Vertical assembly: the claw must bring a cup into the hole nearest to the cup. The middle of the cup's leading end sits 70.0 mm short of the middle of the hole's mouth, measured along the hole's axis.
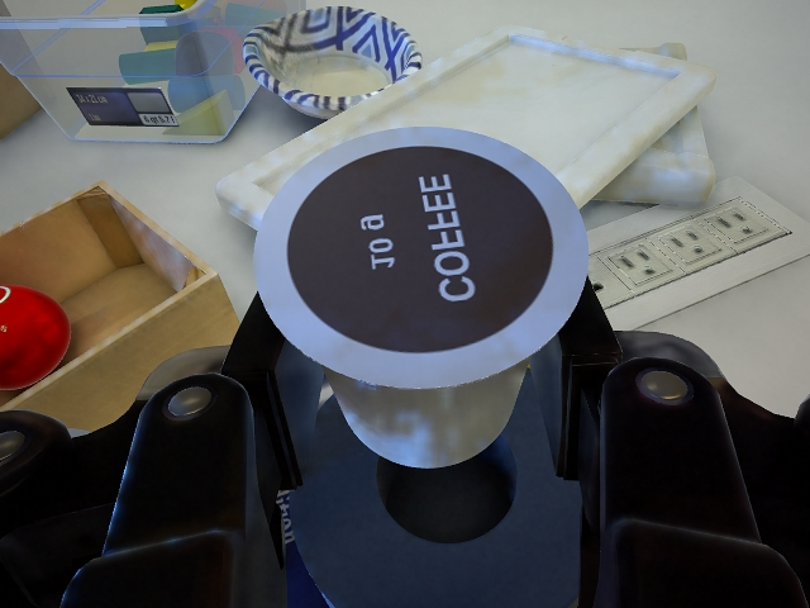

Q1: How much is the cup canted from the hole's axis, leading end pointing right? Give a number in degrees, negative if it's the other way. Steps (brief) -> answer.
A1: Leading end at (426, 382)
30 mm back along its center line: (422, 302)
If it were straight, that would be at (418, 282)
The difference has a component of 2.7 px right
At about 5.86 px/mm, that's 2.7 / 5.86 = 0.5 mm
Its top leans asin(0.5 / 30) = 1° that way, so its leading end points left
=> -1
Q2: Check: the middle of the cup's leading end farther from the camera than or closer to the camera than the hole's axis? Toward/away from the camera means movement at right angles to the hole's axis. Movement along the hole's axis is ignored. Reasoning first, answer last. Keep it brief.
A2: Leading end at (426, 382), hole at (446, 471)
Gap along the axis ≈ 70.0 mm
Pushed straight in, it lands at (438, 515)
Its miss has a component of 43.9 px closer to the camera
Scale that way ≈ 3.11 px/mm
Offset = 43.9 / 3.11 = 14.1 mm
=> closer
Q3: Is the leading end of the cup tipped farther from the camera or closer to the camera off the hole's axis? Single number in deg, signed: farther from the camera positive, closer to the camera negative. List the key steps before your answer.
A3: Leading end at (426, 382)
30 mm back along its center line: (422, 302)
If it were straight, that would be at (418, 282)
The difference has a component of 18.6 px closer to the camera
At about 4.23 px/mm, that's 18.6 / 4.23 = 4.4 mm
Its top leans asin(4.4 / 30) = 8° that way, so its leading end points farther from the camera
=> +8
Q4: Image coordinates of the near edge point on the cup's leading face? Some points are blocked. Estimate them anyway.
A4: (431, 469)
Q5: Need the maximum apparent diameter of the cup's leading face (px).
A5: 176
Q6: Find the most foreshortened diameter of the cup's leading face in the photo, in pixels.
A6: 161
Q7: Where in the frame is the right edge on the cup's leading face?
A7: (515, 377)
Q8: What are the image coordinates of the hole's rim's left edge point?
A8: (375, 475)
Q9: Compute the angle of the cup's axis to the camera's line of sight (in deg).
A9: 26
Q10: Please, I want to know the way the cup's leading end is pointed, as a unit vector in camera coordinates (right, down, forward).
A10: [0.06, 0.56, 0.83]
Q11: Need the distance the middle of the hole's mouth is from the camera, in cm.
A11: 19.0 cm
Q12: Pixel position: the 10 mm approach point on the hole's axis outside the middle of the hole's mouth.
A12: (445, 456)
